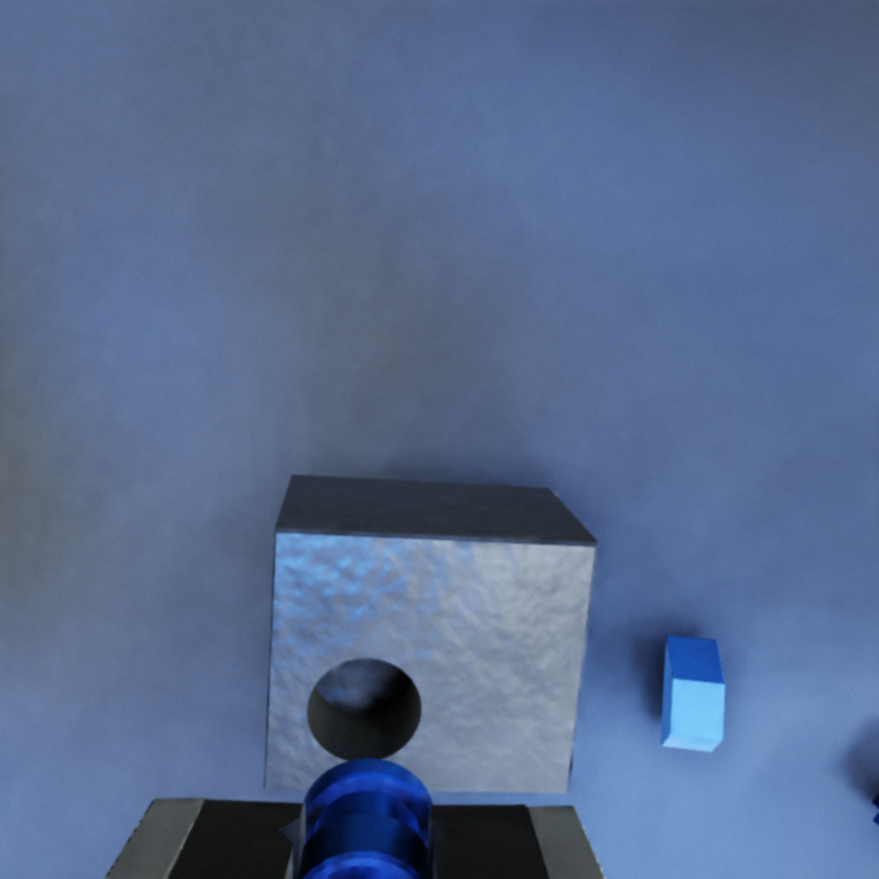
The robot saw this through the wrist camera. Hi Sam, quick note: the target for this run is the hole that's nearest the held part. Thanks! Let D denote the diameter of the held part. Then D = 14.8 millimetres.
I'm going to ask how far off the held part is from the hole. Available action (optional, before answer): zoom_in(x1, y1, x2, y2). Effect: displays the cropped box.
zoom_in(200, 529, 550, 879)
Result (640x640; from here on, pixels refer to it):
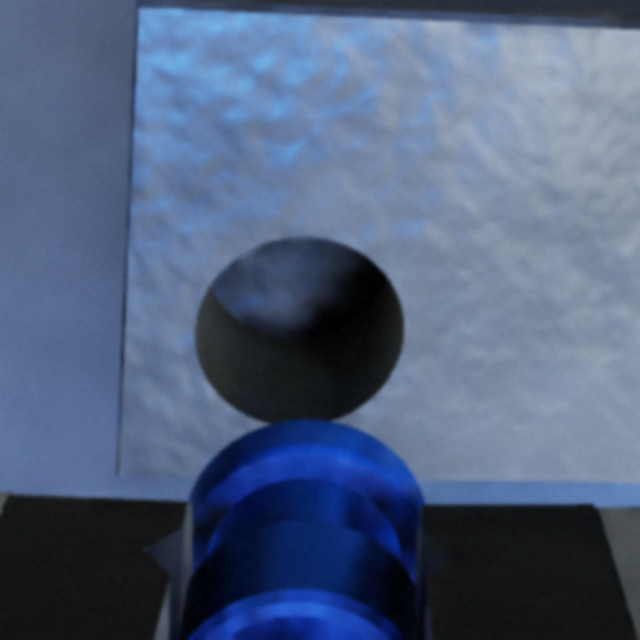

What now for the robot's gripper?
Swing the held part's rear end 3 degrees to the right, pivoting on its leading end. Move the held part 0.2 cm further from the camera. Then guide it straight in.

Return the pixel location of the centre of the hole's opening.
(300, 333)

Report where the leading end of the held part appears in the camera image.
(306, 524)

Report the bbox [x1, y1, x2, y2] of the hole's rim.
[194, 236, 404, 426]

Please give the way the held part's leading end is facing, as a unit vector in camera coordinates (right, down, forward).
[-0.04, -0.18, 0.98]

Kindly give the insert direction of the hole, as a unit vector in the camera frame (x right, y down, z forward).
[-0.10, -0.19, 0.98]

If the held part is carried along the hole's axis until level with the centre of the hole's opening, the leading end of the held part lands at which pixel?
(301, 314)

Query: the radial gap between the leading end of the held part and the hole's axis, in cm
0.2 cm
